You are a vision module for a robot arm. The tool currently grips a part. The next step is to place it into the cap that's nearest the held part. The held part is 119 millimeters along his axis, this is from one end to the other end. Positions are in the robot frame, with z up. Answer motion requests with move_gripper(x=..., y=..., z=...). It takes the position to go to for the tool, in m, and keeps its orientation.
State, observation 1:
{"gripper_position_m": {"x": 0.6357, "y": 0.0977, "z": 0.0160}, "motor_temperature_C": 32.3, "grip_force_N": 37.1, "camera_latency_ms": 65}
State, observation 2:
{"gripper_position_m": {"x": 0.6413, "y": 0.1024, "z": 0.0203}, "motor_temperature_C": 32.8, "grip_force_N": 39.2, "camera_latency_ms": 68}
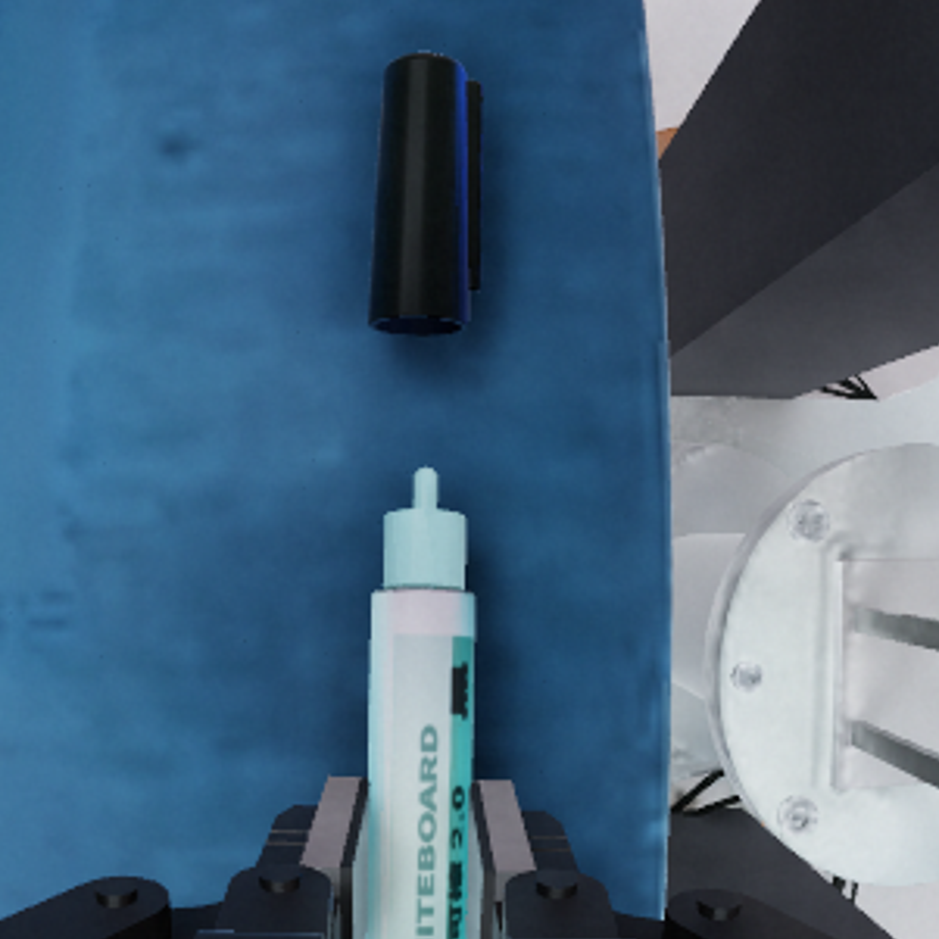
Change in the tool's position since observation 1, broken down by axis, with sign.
{"x": 0.0056, "y": 0.0047, "z": 0.0043}
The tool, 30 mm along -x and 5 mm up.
move_gripper(x=0.6113, y=0.1024, z=0.0253)
